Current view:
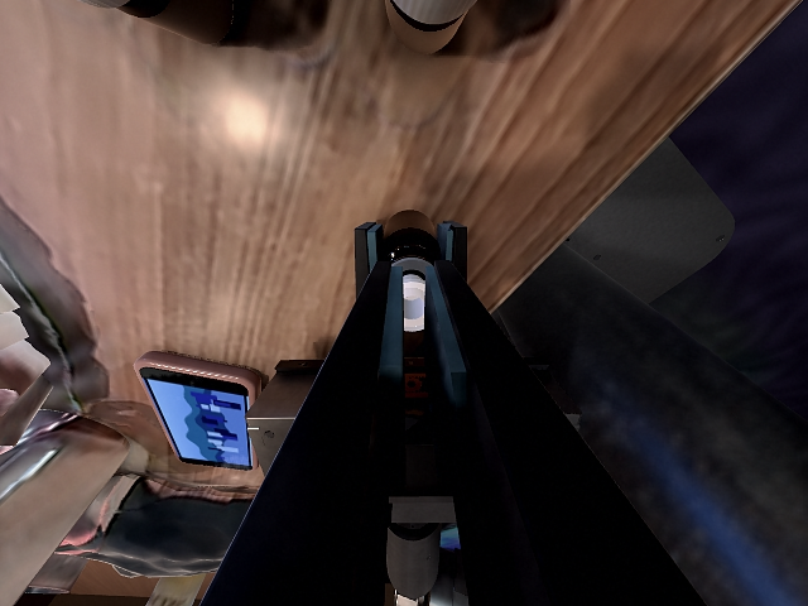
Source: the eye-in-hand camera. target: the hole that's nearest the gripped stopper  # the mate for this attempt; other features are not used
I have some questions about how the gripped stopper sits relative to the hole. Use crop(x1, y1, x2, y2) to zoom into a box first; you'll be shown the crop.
crop(340, 230, 470, 360)
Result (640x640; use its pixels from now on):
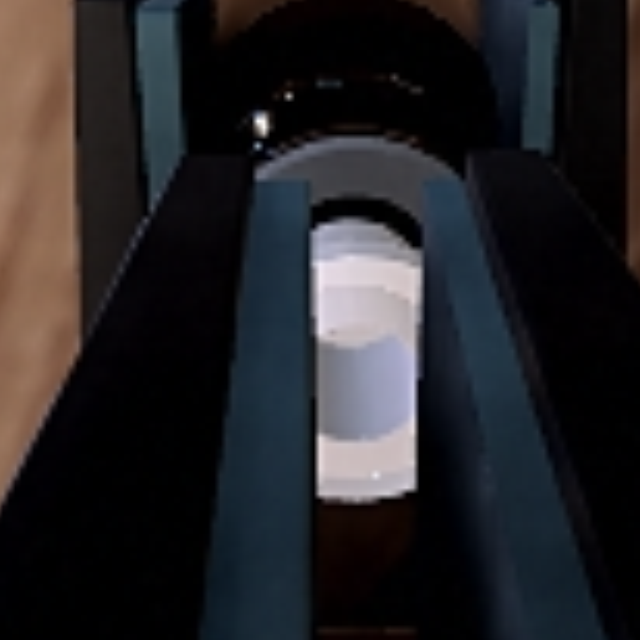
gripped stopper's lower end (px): (349, 286)
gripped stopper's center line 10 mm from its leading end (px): (354, 365)
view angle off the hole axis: 31.7°
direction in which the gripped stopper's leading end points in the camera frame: [-0.01, -0.52, 0.85]
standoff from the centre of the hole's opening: 2.3 mm
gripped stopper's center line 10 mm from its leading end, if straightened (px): (353, 375)
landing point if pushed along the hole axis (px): (348, 269)
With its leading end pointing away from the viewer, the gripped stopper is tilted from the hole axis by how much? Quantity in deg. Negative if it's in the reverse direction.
4.3
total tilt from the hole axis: 4.3°
